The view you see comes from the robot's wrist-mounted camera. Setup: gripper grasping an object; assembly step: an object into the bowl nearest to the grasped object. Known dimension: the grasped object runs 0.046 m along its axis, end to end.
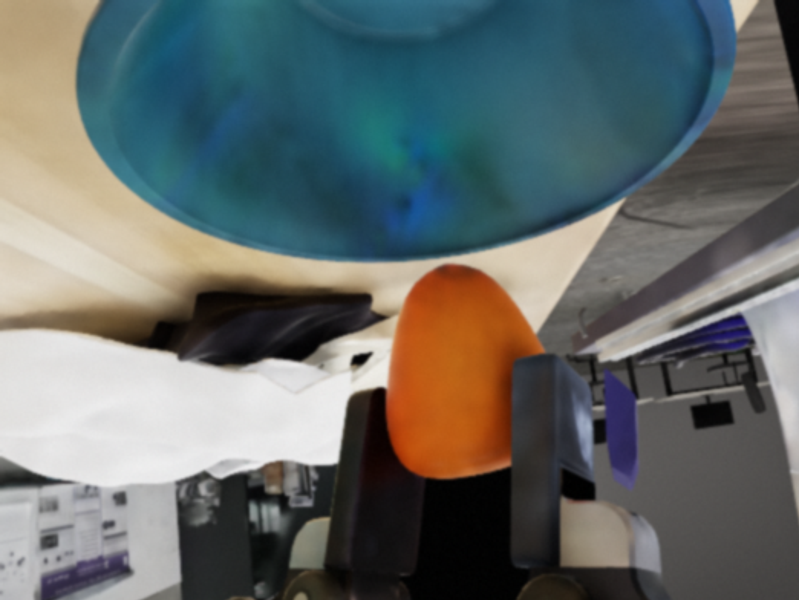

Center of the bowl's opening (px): (430, 162)
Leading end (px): (447, 263)
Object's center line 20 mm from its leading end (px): (462, 352)
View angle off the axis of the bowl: 61.4 degrees
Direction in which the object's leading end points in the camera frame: [-0.17, -0.98, 0.07]
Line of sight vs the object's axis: 75.1 degrees
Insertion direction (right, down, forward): [-0.15, -0.98, 0.14]
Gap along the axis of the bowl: 19.7 mm
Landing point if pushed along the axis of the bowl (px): (435, 180)

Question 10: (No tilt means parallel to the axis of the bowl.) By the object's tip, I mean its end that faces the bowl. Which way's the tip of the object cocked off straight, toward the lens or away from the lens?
Toward

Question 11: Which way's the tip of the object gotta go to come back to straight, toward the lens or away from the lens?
Away

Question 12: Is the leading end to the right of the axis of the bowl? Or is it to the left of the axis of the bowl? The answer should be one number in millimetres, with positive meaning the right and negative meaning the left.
0.5

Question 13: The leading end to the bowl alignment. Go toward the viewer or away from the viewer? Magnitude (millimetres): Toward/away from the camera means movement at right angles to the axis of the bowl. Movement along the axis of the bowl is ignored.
8.2 mm toward
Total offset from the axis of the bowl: 8.2 mm
